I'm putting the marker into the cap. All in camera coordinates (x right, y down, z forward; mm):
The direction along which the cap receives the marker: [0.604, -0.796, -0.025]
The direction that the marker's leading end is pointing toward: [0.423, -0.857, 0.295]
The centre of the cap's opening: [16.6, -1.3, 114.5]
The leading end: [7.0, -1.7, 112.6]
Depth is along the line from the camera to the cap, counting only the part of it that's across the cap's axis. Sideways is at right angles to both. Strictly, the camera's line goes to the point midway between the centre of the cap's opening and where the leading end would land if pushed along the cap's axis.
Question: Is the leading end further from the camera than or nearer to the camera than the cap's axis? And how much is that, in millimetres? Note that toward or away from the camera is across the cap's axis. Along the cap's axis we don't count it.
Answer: Nearer, 3 mm
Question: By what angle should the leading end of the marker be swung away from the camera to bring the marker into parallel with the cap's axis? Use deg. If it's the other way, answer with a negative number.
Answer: -18
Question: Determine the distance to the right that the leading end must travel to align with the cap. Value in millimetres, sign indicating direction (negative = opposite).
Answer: 8
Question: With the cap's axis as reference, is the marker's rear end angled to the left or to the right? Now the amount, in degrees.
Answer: Right, 12°
